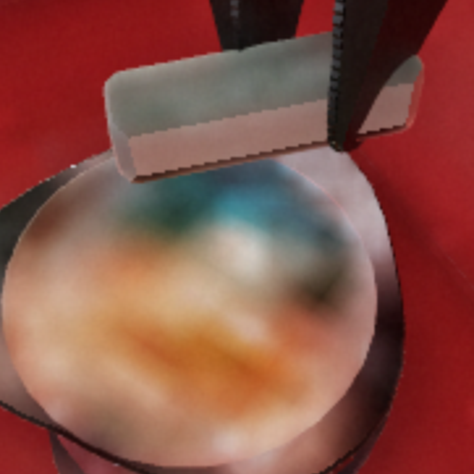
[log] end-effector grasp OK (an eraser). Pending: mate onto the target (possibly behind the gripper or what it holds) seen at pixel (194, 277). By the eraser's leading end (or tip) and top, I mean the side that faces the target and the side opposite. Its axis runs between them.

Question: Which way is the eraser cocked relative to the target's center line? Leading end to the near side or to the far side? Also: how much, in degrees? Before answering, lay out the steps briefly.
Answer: If it were straight, the eraser would be seen about 45° from end-on
It's seen about 57° from end-on
Its top leans 57 - 45 = 12° to the far side, so its leading end points to the near side
Answer: Near side, 12°
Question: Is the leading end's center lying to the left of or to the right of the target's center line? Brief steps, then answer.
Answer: Leading end at x=259, y=136, target at x=194, y=277
Gap along the axis ≈ 14.9 mm
Pushed straight on, it lands at x=250, y=211
Its miss has a component of 51.7 px right
Scale that way ≈ 6.87 px/mm
Offset = 51.7 / 6.87 = 7.5 mm
Answer: Right
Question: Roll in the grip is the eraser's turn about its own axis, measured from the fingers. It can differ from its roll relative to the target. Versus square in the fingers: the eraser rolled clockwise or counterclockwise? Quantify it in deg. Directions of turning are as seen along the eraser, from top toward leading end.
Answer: Clockwise, 35°
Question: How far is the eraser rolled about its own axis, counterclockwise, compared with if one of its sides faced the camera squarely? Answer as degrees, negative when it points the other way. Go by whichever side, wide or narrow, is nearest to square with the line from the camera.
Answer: 13
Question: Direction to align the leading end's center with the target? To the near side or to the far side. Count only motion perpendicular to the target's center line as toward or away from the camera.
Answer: Near side
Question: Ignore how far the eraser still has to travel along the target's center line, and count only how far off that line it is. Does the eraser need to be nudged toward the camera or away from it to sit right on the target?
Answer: Toward it
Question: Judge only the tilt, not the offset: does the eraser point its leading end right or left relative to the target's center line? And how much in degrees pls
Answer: Right, 6°
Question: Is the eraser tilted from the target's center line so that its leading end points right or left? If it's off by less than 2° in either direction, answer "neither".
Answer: Right
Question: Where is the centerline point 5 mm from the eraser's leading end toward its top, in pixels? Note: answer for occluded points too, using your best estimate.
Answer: x=258, y=98
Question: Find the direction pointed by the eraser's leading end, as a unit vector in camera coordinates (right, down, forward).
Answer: [0.11, 0.60, 0.79]
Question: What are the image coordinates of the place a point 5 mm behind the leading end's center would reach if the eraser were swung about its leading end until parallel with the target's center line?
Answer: x=263, y=104
